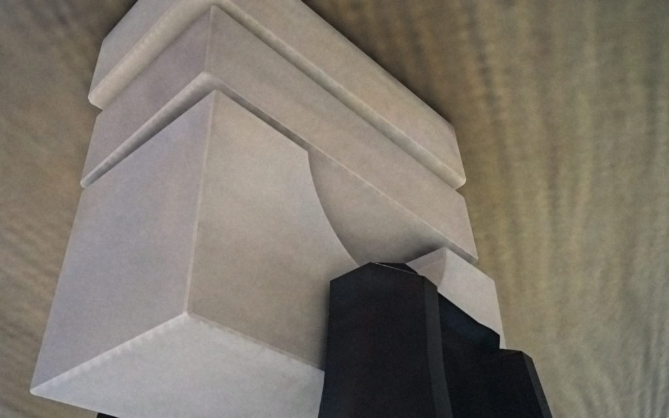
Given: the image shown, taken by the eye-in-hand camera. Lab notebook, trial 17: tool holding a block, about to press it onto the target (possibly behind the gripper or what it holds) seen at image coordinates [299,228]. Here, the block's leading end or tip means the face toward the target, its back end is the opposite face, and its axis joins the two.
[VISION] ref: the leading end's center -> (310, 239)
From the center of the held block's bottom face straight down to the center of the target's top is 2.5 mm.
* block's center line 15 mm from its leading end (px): (308, 328)
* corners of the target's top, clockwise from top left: (74, 187), (205, 68), (482, 261), (355, 324)
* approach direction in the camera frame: [-0.06, -0.78, 0.63]
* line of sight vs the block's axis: 57°
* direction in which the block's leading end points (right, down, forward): [-0.01, -0.81, 0.58]
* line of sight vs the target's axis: 53°
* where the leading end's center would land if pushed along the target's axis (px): (309, 226)
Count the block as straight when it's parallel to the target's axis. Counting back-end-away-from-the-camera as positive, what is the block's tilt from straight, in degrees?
3 degrees
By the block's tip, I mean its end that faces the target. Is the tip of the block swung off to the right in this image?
Yes.
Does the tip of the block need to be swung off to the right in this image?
No.
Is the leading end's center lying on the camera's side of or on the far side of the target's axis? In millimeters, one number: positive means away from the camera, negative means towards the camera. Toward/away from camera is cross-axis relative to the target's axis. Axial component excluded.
-0.2
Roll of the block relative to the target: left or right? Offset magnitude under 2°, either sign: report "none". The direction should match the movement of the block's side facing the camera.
none
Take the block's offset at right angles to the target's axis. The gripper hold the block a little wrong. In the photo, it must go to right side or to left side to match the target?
Left side
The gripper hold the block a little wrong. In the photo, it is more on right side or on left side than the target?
Right side
